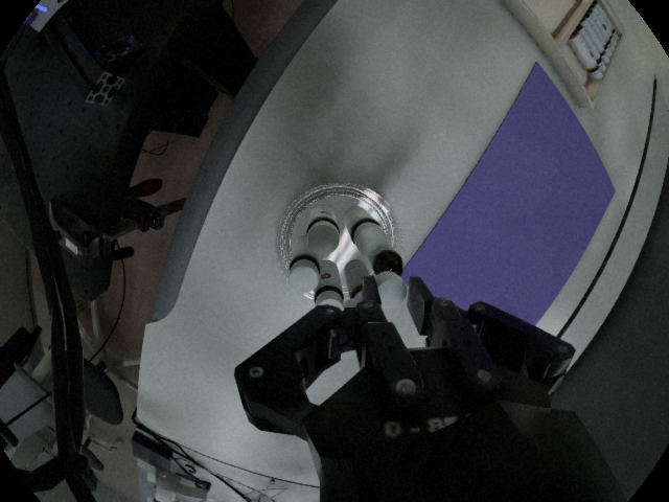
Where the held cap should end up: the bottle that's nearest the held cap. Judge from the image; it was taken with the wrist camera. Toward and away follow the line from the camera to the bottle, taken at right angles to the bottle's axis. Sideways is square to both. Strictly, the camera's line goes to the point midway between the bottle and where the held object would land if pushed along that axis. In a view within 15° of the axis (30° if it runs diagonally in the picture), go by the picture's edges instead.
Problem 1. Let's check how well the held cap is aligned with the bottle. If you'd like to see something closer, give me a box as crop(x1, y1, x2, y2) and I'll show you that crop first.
crop(330, 230, 440, 340)
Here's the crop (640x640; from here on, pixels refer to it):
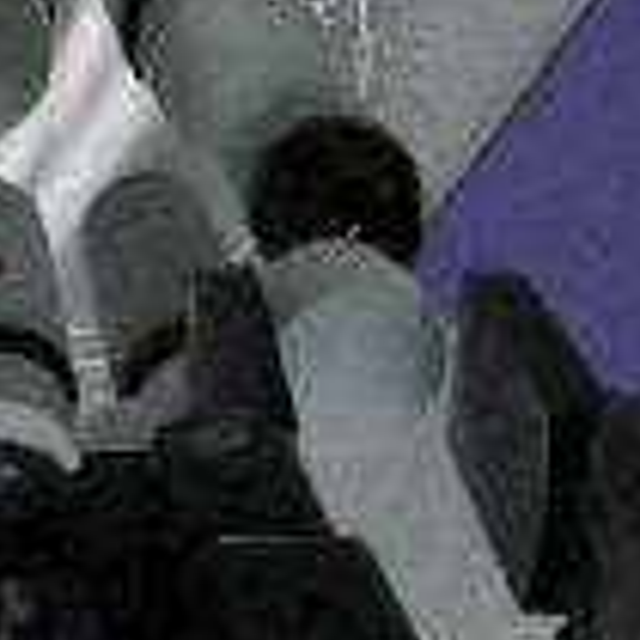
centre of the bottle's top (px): (356, 237)
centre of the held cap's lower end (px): (325, 321)
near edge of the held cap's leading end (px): (283, 253)
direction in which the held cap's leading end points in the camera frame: [-0.06, -0.30, 0.95]
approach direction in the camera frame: [-0.06, -0.32, 0.95]
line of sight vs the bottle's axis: 28°
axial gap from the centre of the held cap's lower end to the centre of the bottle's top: 20.7 mm
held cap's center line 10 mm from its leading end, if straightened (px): (346, 361)
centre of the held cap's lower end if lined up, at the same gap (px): (401, 306)
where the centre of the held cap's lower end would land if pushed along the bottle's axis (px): (287, 250)

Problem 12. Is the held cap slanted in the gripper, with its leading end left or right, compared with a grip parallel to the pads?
left
